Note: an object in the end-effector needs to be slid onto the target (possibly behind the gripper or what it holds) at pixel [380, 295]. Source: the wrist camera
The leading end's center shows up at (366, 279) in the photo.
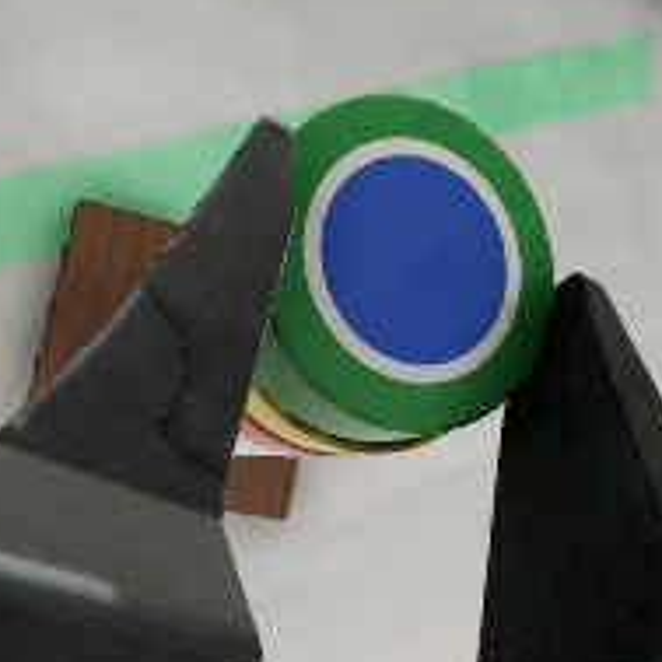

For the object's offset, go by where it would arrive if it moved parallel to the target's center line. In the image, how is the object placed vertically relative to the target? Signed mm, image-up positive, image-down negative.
+2 mm
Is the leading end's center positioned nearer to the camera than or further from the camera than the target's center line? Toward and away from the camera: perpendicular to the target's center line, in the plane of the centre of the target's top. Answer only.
nearer
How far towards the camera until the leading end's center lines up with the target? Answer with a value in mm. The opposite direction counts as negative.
-2
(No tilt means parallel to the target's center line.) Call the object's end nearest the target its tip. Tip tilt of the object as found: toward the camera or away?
As found, the tip is tilted 7° toward the camera.
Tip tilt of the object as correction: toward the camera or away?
As correction, the tip should be tilted 7° away from the camera.
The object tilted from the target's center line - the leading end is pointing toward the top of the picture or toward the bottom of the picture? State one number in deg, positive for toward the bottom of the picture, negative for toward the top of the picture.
1
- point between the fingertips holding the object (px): (413, 231)
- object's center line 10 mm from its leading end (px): (405, 263)
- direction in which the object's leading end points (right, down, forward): [-0.52, 0.18, 0.84]
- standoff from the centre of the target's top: 3 mm
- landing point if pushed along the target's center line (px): (358, 282)
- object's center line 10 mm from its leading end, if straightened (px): (397, 267)
